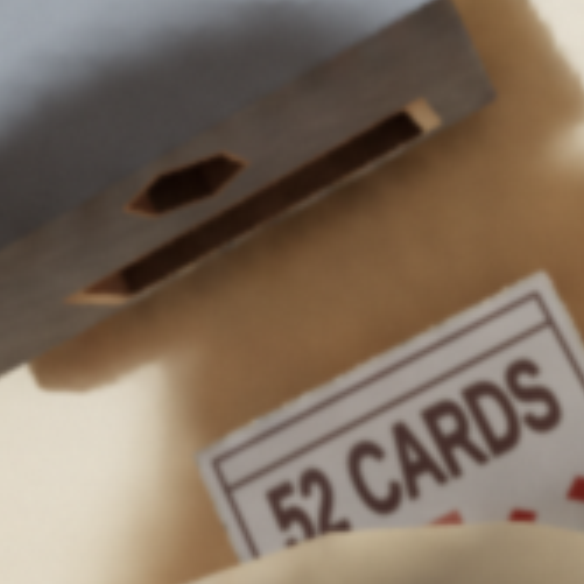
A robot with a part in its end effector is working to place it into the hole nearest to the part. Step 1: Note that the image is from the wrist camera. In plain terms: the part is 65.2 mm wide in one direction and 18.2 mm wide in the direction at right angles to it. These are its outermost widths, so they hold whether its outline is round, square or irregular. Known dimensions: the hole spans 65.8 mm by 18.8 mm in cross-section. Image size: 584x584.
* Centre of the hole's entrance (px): (257, 209)
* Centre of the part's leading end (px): (374, 362)
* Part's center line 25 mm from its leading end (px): (441, 497)
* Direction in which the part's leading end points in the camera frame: [-0.45, -0.87, 0.19]
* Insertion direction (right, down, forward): [-0.45, -0.87, 0.21]
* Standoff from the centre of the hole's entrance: 34 mm
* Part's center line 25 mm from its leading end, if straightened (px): (440, 497)
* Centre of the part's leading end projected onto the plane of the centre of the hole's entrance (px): (289, 189)
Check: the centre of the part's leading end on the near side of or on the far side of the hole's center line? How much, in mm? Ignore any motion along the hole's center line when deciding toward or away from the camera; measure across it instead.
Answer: Can't tell exactly from this view: probably between 7 mm to the near side and 3 mm to the far side. A closer look or another angle would help.
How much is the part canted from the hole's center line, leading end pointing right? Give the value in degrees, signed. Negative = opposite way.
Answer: 0
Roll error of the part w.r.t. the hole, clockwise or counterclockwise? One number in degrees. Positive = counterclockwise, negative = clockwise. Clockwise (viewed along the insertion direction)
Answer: -6
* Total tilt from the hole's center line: 1 deg
